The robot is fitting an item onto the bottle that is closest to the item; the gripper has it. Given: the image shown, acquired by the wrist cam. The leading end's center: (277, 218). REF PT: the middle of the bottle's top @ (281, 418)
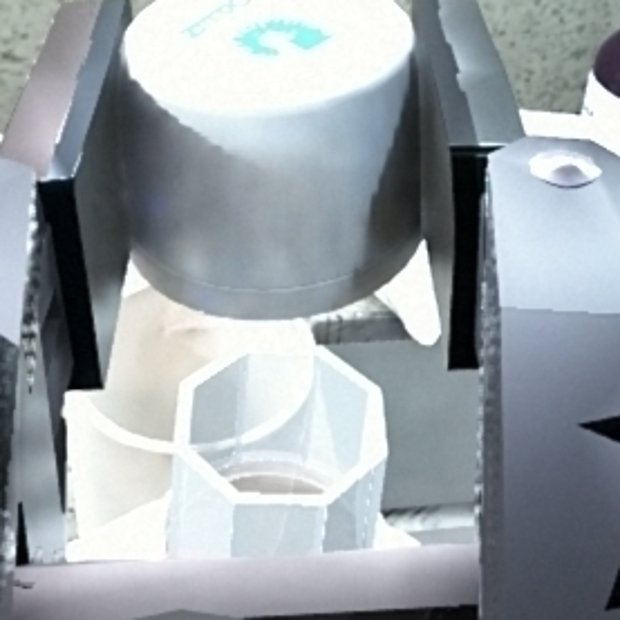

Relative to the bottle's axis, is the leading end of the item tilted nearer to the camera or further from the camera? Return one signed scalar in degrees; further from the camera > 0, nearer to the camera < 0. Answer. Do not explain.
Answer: 2

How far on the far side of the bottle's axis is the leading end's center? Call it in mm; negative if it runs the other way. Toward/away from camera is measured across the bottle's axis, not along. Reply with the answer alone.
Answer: -4.2

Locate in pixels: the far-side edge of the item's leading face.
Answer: (286, 134)

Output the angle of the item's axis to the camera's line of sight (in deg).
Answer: 53 deg

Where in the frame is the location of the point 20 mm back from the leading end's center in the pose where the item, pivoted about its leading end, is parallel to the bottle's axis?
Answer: (291, 56)

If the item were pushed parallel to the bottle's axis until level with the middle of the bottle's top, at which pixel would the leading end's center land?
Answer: (257, 444)
